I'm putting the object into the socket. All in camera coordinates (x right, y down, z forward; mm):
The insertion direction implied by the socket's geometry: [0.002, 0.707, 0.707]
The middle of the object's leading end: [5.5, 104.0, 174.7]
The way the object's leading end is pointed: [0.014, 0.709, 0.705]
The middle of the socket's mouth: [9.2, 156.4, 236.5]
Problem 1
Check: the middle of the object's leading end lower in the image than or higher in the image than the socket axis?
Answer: lower
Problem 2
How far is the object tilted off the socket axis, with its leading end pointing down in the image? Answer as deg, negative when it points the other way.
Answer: 0
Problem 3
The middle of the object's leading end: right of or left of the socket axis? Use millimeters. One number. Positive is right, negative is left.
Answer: -3.5
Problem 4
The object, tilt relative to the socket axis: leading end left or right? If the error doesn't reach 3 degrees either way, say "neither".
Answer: neither
